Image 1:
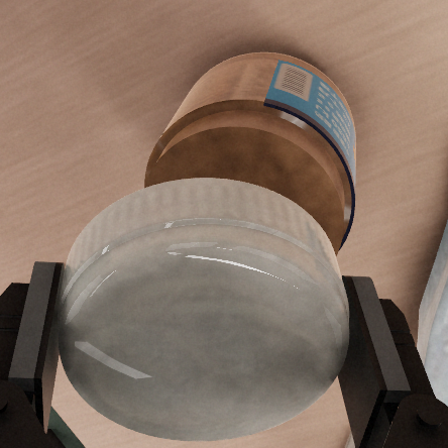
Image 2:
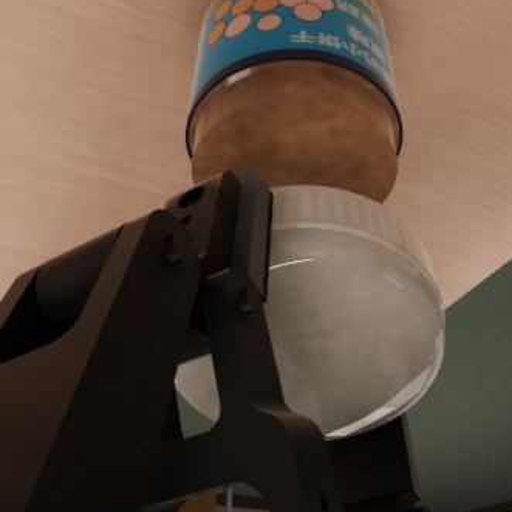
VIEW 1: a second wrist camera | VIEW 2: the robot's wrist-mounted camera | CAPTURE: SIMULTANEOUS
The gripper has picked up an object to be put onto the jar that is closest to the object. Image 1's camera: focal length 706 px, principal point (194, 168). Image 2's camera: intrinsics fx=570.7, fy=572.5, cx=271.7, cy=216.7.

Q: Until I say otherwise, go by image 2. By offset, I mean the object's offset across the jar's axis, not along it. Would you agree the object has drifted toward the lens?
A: No
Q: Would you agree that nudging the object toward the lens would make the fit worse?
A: No
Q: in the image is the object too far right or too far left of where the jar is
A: too far right
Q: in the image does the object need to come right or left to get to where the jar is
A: left
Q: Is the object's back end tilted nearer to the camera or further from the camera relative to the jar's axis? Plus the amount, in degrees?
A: 16° nearer
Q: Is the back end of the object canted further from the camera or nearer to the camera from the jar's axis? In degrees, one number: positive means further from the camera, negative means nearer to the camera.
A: -16
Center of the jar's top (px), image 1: (239, 220)
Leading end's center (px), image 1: (201, 286)
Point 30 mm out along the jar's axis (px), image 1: (222, 276)
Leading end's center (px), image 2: (299, 293)
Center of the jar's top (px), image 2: (293, 177)
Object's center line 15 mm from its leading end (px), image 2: (301, 336)
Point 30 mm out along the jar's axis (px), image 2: (295, 261)
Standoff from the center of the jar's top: 37.6 mm
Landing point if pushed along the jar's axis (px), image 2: (297, 187)
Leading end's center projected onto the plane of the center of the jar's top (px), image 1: (225, 215)
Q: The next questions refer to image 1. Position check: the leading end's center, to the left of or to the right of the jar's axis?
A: Left
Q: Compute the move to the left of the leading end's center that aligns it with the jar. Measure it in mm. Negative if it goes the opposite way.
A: -4.6
